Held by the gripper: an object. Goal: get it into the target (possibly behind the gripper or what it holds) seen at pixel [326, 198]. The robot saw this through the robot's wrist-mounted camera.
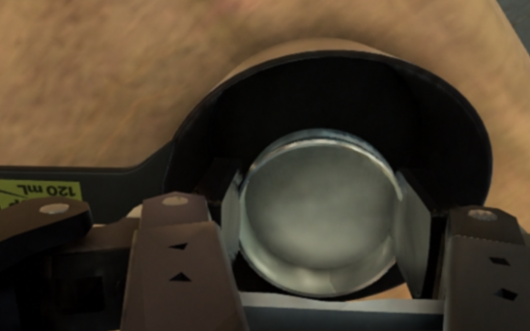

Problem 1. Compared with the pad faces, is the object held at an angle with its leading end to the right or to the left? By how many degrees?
right, 1°
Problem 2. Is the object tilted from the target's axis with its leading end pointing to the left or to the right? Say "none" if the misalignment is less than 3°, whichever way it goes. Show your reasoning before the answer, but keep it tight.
Leading end at (320, 202)
10 mm back along its center line: (319, 220)
If it were straight, that would be at (325, 224)
The difference has a component of 4.2 px to the left
At about 3.99 px/mm, that's 4.2 / 3.99 = 1.1 mm
Its rear end leans asin(1.1 / 10) = 6° that way, so its leading end points to the right
So: right
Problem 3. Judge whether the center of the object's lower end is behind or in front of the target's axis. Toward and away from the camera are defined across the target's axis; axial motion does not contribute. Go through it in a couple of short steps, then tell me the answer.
Leading end at (320, 202), target at (326, 198)
Gap along the axis ≈ 4.4 mm
Pushed straight in, it lands at (318, 194)
Its miss has a component of 6.1 px toward the viewer
Scale that way ≈ 3.04 px/mm
Offset = 6.1 / 3.04 = 2.0 mm
So: in front
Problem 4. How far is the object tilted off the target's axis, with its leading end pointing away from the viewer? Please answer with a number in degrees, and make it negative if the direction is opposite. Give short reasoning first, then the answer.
Leading end at (320, 202)
10 mm back along its center line: (319, 220)
If it were straight, that would be at (325, 224)
The difference has a component of 4.8 px toward the viewer
At about 3.23 px/mm, that's 4.8 / 3.23 = 1.5 mm
Its rear end leans asin(1.5 / 10) = 9° that way, so its leading end points away from the viewer
So: 9
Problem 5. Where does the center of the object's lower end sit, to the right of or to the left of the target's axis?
left
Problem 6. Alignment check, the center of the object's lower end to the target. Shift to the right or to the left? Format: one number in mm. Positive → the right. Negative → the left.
1.9
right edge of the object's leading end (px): (399, 187)
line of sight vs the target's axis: 34°
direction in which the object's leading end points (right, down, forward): [0.06, -0.46, 0.89]
